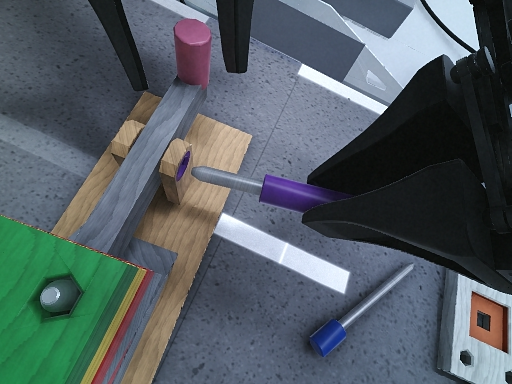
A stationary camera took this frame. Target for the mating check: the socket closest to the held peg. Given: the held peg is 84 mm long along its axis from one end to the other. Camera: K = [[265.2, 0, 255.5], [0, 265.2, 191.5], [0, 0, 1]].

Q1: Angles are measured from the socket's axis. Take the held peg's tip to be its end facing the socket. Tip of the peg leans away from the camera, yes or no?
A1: Yes
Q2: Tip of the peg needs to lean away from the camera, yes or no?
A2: No
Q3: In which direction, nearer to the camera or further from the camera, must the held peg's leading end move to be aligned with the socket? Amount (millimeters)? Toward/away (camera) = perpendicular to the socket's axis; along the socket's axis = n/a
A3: Can't tell exactly from this view: probably between 1 mm further and 11 mm further. A closer look or another angle would help.
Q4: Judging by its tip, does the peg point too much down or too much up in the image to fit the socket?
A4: down
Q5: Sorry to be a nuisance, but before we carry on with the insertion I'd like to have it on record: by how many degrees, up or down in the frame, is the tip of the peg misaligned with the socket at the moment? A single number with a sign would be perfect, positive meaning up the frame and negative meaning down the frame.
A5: -8°
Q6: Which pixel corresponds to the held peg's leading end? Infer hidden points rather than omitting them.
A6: (192, 171)
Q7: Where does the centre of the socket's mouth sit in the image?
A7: (182, 166)
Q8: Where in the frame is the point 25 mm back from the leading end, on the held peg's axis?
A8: (240, 182)
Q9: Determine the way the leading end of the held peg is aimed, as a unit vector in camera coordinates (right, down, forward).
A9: [-0.97, -0.24, 0.00]
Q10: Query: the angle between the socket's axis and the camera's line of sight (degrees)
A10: 78 deg
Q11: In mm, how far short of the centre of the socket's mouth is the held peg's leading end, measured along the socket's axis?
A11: 6 mm
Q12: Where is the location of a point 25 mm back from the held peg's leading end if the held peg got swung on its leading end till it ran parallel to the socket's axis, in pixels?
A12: (238, 189)
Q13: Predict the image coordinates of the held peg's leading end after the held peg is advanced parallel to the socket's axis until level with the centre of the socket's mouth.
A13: (180, 166)
